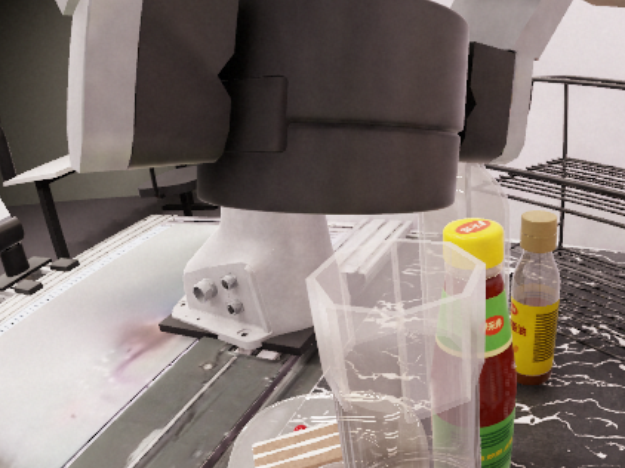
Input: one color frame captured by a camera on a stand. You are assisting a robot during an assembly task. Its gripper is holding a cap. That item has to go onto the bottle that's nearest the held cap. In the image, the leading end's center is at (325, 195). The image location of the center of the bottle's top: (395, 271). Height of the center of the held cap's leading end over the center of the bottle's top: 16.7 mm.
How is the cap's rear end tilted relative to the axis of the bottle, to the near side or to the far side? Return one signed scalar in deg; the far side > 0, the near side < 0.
+9
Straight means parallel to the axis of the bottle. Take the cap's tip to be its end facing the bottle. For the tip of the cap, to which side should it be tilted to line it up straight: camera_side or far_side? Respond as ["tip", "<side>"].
["tip", "far_side"]
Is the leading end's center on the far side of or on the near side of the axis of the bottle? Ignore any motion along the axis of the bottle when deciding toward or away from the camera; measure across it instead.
near side
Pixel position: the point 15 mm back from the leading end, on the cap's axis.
(331, 79)
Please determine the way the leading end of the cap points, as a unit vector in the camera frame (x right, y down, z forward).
[-0.07, 0.94, 0.33]
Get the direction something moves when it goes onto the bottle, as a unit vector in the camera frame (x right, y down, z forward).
[0.06, 0.87, 0.49]
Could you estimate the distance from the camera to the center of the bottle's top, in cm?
8.1 cm
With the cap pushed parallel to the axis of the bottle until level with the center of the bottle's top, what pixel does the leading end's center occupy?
(341, 307)
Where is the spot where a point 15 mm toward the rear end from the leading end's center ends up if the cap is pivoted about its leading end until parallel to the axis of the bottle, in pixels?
(312, 79)
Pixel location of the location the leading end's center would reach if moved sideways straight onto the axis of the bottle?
(387, 170)
